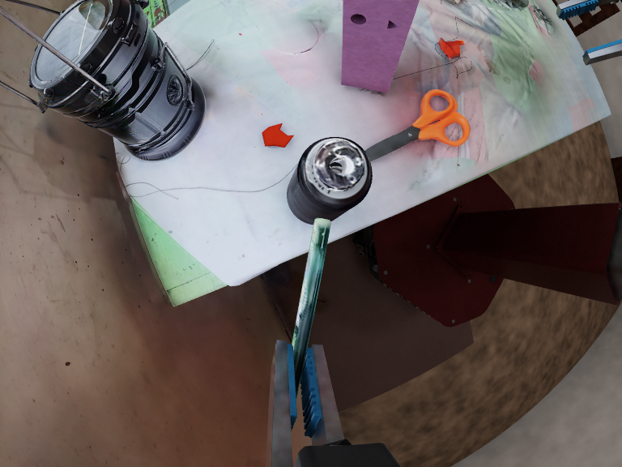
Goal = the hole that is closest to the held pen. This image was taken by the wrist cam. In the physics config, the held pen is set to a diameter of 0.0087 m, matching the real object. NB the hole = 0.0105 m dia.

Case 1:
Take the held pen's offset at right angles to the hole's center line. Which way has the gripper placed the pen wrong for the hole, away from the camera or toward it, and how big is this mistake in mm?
Toward the camera, 3 mm.
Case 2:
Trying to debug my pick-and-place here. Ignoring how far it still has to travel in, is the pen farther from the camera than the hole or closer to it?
Closer
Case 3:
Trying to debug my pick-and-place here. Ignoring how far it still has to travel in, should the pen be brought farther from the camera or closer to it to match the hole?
Farther
